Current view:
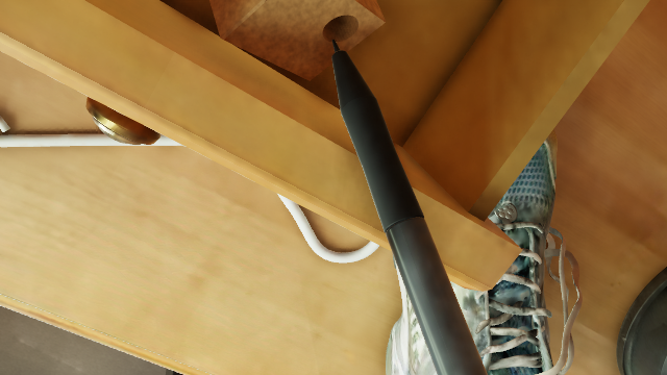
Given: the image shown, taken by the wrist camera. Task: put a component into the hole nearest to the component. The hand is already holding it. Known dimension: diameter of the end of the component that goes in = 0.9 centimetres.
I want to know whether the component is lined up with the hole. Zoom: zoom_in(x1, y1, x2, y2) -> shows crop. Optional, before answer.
zoom_in(230, 0, 390, 160)
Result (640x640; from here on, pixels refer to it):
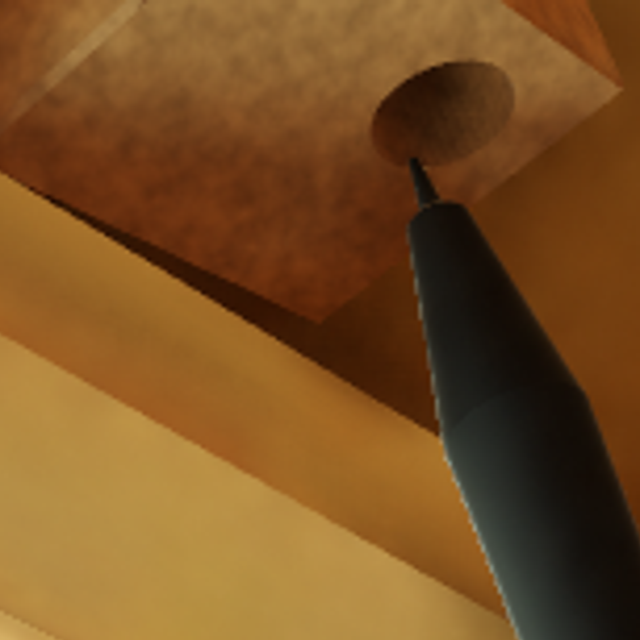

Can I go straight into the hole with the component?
Not yet. Shift the component 3 mm right and 2 mm farther from the camera. Then slide it straight in.

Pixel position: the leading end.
(412, 158)

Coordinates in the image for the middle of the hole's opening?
(443, 115)

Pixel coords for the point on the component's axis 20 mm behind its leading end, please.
(518, 422)

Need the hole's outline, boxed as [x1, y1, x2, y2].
[370, 60, 515, 168]

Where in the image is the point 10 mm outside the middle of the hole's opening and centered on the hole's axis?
(493, 239)

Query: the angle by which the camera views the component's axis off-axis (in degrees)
54

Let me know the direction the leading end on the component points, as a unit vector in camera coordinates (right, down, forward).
[-0.31, -0.87, 0.38]

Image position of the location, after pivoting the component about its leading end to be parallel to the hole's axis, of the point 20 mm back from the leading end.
(516, 421)

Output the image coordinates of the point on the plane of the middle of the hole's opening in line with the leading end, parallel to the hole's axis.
(393, 111)
